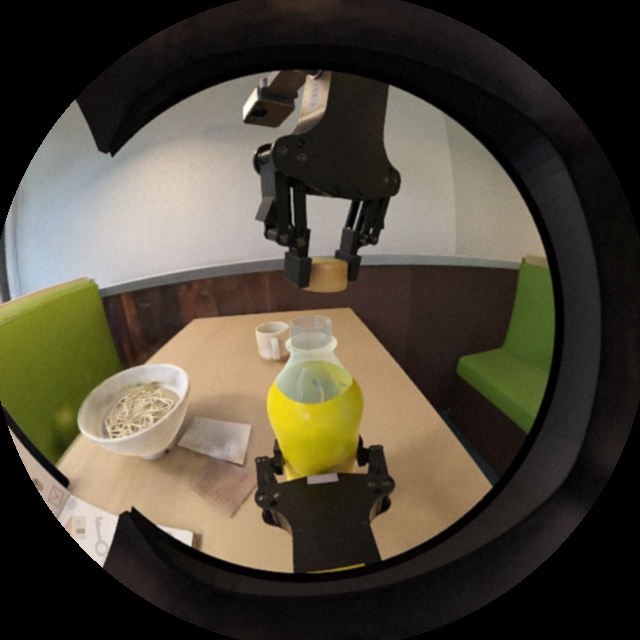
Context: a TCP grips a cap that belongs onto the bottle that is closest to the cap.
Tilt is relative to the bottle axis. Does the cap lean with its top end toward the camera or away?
toward
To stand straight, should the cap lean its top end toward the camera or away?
away
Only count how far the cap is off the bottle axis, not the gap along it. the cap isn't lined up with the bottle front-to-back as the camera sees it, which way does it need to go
forward, toward the camera
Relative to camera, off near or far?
Far
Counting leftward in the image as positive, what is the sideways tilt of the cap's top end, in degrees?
-4°
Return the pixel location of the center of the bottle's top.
(310, 321)
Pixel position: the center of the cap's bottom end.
(322, 285)
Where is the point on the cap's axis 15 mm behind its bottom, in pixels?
(323, 262)
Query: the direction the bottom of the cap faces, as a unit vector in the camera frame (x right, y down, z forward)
[-0.04, 0.92, 0.40]
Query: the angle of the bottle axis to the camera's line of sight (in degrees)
71 degrees
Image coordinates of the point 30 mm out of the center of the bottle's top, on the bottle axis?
(307, 270)
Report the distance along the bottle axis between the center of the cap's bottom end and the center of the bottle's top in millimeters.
18.5 mm
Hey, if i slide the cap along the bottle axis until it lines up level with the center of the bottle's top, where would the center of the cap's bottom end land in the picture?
(323, 313)
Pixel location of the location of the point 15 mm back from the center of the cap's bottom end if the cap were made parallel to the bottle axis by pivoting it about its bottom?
(321, 262)
